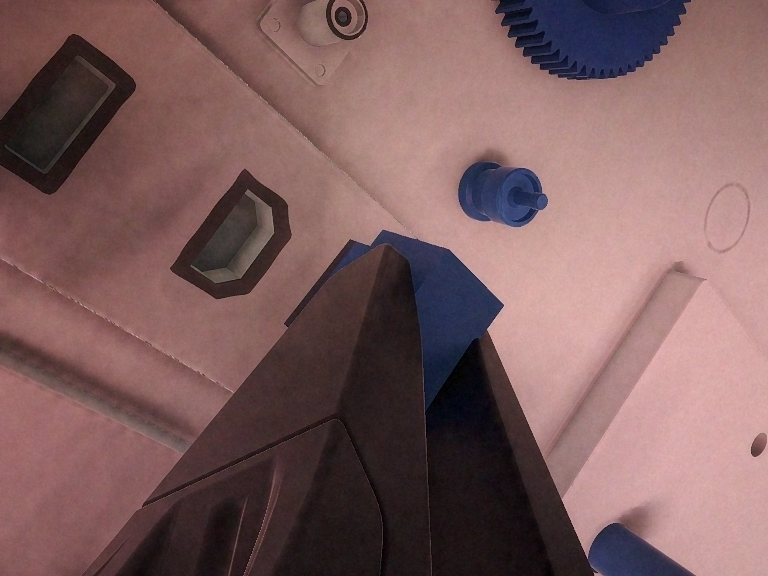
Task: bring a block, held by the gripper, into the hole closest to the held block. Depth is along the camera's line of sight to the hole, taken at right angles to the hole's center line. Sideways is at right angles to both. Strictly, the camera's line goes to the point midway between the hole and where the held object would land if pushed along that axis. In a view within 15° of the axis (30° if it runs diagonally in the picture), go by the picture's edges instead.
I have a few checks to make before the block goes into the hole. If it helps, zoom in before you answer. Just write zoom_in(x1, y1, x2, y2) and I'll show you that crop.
zoom_in(90, 60, 480, 450)
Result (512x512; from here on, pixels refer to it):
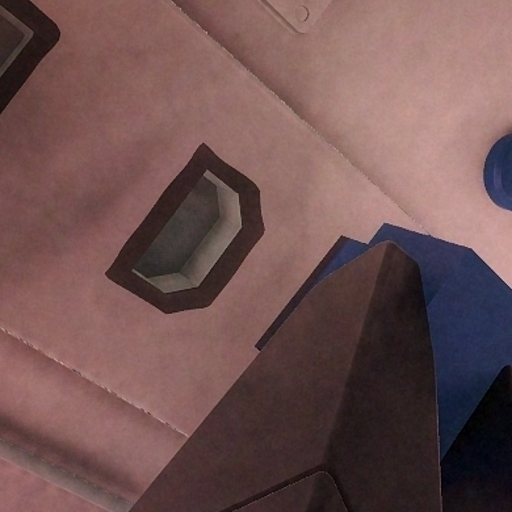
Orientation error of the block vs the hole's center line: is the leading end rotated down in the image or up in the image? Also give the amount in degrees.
1° down
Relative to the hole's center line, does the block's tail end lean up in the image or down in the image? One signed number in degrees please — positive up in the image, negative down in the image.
1
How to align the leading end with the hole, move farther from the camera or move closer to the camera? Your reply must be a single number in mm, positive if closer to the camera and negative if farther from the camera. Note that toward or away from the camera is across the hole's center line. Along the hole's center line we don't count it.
6
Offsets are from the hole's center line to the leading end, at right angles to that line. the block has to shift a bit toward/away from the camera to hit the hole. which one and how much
toward, 6 mm
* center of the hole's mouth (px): (196, 238)
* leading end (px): (321, 309)
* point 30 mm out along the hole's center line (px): (270, 282)
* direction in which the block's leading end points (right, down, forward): [-0.49, -0.21, 0.85]
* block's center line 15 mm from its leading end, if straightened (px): (381, 344)
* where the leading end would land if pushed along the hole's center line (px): (230, 256)
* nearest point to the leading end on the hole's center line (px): (280, 288)
